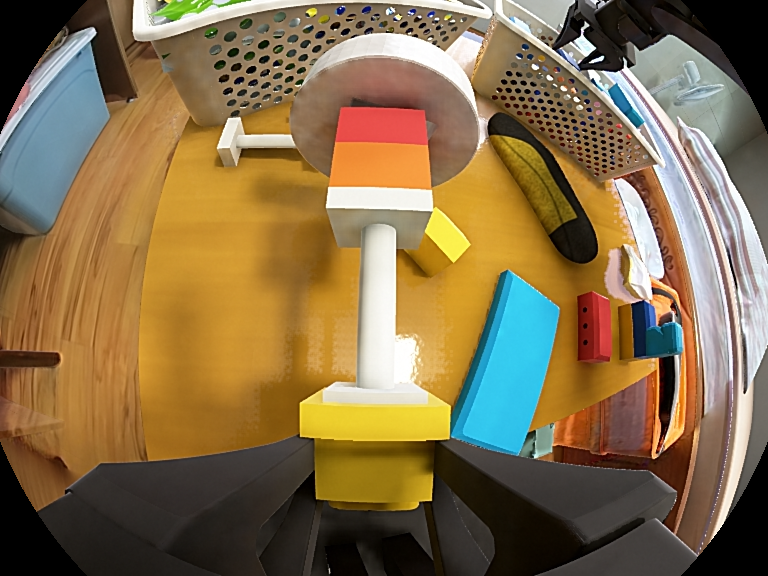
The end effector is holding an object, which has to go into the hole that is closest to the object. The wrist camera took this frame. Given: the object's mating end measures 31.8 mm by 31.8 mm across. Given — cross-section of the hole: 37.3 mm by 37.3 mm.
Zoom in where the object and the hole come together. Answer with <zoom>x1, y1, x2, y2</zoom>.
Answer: <zoom>190, 0, 620, 430</zoom>
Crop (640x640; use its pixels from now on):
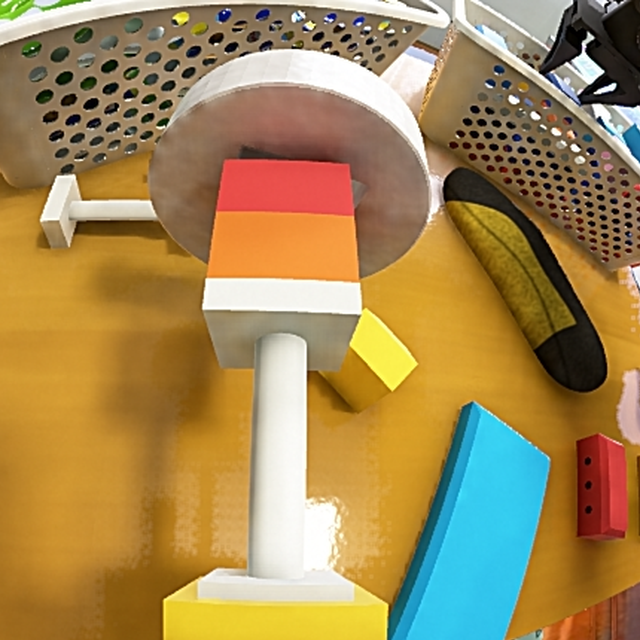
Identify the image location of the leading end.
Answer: (285, 201)
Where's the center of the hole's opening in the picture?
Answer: (286, 207)
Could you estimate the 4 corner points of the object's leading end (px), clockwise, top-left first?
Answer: (224, 160), (349, 164), (333, 238), (233, 234)
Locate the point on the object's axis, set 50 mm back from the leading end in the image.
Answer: (280, 360)
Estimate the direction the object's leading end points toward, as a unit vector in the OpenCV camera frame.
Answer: [0.02, -0.97, 0.24]
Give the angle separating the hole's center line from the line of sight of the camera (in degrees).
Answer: 43 degrees
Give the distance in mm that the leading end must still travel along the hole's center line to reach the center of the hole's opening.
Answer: 4.3 mm
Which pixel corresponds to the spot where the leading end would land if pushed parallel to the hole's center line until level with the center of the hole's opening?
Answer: (286, 192)
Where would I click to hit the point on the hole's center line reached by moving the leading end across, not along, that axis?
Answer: (285, 217)
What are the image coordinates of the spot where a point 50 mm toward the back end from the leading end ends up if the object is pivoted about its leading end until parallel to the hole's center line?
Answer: (262, 353)
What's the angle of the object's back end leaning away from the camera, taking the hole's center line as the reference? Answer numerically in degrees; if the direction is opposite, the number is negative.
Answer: 3
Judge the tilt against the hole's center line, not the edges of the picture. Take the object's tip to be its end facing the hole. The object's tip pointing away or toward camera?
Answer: toward
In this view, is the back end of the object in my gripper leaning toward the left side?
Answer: No
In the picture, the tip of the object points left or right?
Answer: left
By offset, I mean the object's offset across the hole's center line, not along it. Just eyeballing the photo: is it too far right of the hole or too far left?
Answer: It's too far left.
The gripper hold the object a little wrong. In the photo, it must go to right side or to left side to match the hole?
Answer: Right side
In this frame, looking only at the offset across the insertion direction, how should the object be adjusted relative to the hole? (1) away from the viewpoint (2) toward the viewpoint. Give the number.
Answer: 1
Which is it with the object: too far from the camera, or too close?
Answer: Too close to the camera, 6.5 mm.
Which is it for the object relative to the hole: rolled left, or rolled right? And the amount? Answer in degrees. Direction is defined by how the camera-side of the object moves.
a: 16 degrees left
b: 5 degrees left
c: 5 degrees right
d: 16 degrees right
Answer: a
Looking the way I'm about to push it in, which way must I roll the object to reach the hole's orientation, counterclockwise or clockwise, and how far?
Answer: Clockwise, 16°.
